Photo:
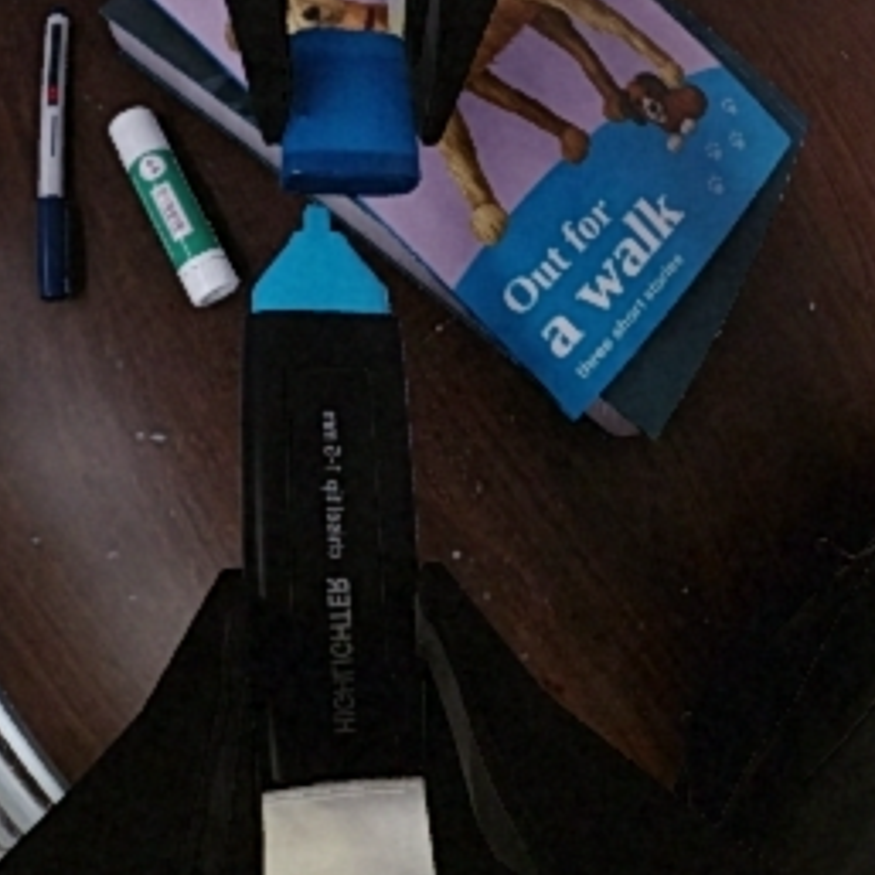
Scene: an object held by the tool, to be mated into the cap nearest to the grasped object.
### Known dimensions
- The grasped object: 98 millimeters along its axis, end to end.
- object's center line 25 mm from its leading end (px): [320, 325]
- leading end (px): [316, 205]

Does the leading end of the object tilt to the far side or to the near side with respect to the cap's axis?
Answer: far side

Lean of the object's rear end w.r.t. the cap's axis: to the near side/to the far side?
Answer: near side
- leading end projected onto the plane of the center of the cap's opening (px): [316, 186]

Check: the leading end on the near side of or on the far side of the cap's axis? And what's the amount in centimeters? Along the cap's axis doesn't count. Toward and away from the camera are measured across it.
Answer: far side, 0.01 cm
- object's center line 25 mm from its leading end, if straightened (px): [320, 336]
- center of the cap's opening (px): [351, 184]
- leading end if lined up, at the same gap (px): [351, 204]

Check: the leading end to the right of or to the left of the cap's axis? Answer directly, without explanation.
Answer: left

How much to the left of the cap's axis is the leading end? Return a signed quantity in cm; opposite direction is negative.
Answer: +0.67

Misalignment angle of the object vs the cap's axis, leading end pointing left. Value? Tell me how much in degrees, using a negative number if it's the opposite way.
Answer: +1
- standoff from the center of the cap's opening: 0.40 cm
